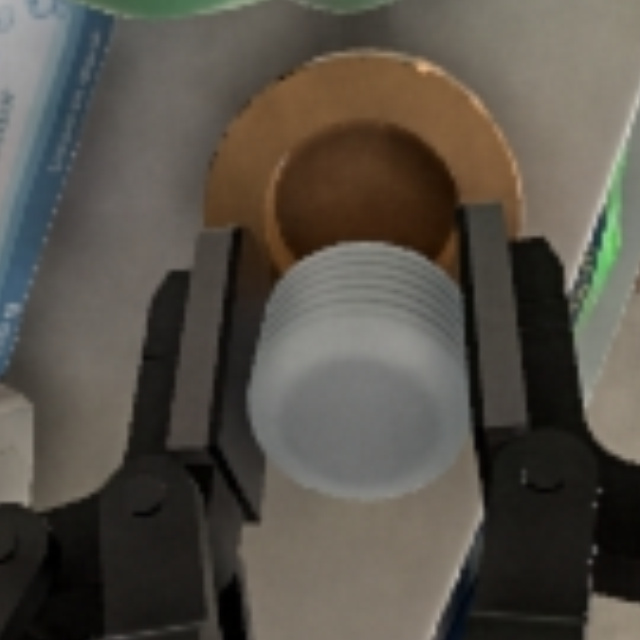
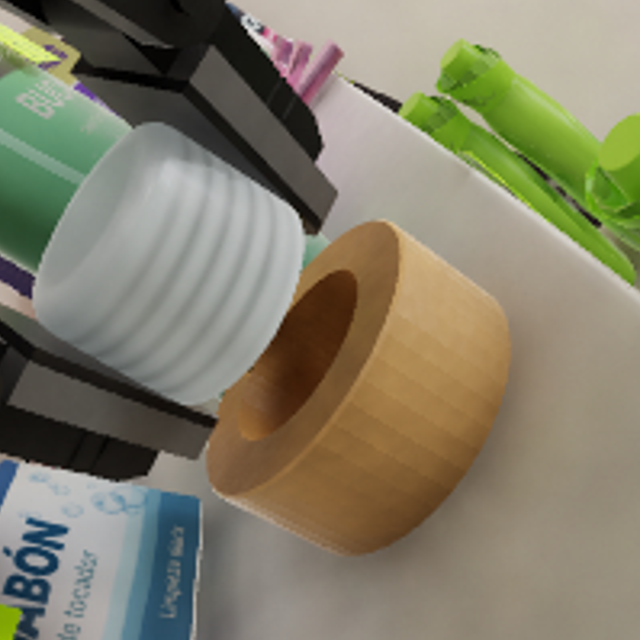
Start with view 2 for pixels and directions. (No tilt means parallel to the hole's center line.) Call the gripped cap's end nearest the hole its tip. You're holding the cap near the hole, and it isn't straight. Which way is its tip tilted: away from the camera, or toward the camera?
away

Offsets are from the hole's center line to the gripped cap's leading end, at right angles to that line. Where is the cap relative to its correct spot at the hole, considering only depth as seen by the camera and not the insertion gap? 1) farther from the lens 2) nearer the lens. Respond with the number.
2

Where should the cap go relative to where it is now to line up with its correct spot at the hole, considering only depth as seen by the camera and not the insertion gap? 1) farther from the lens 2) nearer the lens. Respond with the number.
1

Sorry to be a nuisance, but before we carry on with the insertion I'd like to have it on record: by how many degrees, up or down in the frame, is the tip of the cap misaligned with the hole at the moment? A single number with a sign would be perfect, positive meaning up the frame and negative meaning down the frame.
+2°
